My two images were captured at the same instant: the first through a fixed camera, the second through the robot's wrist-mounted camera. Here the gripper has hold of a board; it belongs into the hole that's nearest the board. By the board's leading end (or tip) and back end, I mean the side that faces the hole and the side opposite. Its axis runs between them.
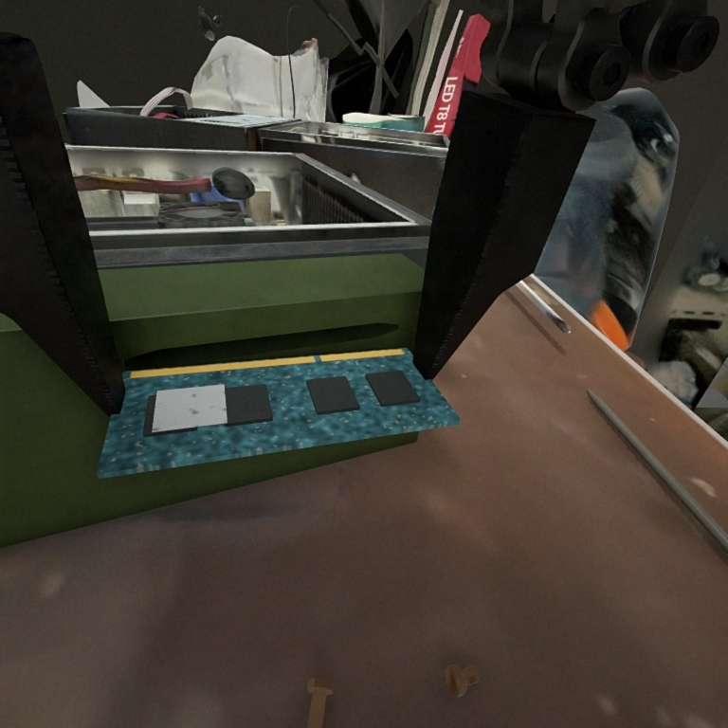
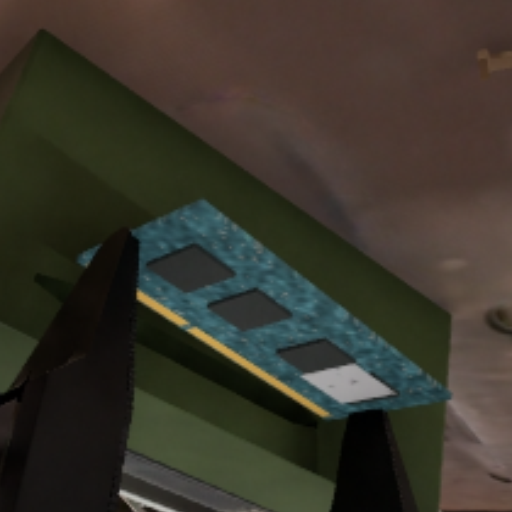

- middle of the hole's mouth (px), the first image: [278, 342]
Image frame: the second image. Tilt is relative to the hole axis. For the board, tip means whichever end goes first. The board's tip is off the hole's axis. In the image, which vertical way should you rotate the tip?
Down
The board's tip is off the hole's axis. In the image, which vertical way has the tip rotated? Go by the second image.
Up
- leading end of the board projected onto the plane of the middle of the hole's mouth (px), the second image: [198, 354]
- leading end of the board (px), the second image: [217, 348]
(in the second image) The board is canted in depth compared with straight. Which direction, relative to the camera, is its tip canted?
Toward the camera
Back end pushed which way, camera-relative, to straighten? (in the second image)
Toward the camera.
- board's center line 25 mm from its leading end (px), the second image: [321, 319]
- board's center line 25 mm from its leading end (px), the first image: [297, 428]
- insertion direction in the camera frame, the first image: [-0.41, -0.52, 0.75]
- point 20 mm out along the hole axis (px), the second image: [260, 333]
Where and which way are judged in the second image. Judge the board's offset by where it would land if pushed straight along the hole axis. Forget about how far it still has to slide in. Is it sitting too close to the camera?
No
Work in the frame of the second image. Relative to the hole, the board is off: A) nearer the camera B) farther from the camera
B
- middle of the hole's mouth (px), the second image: [191, 358]
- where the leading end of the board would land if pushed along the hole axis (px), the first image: [273, 348]
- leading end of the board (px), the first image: [278, 360]
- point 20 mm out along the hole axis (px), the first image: [301, 387]
